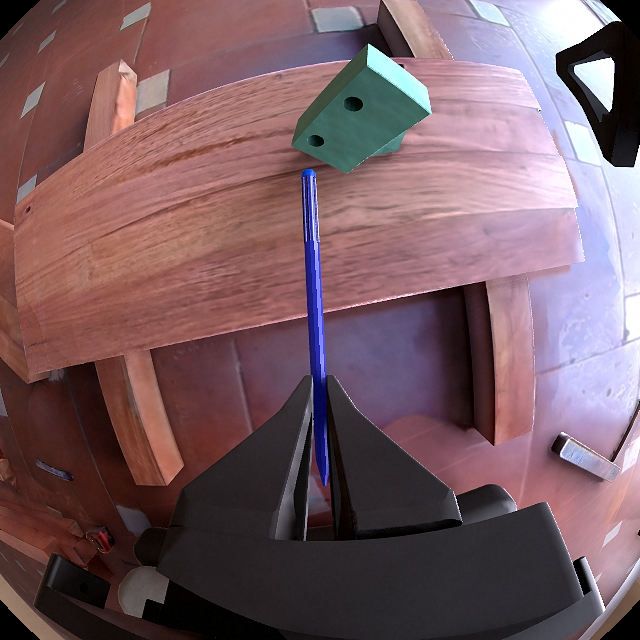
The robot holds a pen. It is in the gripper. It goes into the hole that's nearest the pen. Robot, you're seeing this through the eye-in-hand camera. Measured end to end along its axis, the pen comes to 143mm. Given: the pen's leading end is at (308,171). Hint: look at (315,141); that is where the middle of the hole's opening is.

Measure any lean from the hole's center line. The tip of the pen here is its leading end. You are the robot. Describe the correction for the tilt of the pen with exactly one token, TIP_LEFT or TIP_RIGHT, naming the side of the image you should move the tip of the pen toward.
TIP_RIGHT

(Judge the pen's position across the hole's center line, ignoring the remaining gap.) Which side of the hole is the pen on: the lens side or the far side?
the lens side

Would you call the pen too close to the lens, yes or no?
Yes

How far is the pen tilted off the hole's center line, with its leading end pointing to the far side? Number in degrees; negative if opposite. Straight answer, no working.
-5

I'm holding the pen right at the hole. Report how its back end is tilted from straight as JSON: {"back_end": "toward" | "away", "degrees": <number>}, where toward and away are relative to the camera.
{"back_end": "away", "degrees": 5}

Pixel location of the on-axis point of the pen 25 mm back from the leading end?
(310,218)

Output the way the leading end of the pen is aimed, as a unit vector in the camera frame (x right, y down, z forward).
[-0.05, -1.00, 0.08]

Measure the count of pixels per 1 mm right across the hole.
1.8

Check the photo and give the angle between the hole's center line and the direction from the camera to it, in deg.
44 deg

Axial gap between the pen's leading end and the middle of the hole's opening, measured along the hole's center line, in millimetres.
29.8 mm

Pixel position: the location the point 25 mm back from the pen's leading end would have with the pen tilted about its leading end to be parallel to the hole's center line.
(299,214)
